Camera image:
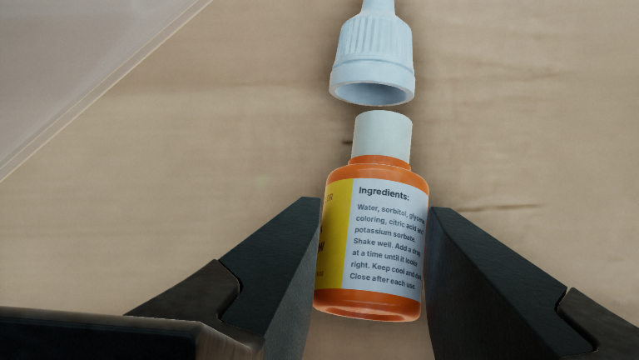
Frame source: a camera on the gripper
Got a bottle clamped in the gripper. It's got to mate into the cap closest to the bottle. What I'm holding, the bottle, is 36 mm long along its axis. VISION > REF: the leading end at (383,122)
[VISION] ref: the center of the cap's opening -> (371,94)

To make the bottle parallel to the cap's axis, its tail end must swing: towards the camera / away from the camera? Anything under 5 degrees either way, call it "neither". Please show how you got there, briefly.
If it were straight, the bottle would be seen about 75° from end-on
It's seen about 66° from end-on
Its tail end leans 75 - 66 = 9° towards the camera, so its leading end points away from the camera
=> away
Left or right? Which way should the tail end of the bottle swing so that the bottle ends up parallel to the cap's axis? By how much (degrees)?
right, 1 degree
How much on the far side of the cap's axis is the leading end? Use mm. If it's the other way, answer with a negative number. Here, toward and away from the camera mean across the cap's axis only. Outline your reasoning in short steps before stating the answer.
Leading end at (383,122), cap at (371,94)
Gap along the axis ≈ 7.1 mm
Pushed straight in, it lands at (386,86)
Its miss has a component of 9.0 px towards the camera
Scale that way ≈ 1.55 px/mm
Offset = 9.0 / 1.55 = 5.8 mm
=> -5.8
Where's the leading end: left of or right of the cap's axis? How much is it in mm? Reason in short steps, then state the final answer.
Leading end at (383,122), cap at (371,94)
Gap along the axis ≈ 7.1 mm
Pushed straight in, it lands at (386,86)
Its miss has a component of 14.4 px right
Scale that way ≈ 5.11 px/mm
Offset = 14.4 / 5.11 = 2.8 mm
=> right, 2.8 mm
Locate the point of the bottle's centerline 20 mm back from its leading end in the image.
(373,224)
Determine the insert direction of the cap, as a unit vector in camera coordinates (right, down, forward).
[0.09, -0.98, 0.15]
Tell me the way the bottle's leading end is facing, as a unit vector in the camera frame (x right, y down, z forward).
[0.12, -0.94, 0.31]
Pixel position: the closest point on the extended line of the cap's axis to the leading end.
(368,128)
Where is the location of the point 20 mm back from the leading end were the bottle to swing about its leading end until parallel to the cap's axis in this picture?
(375,227)
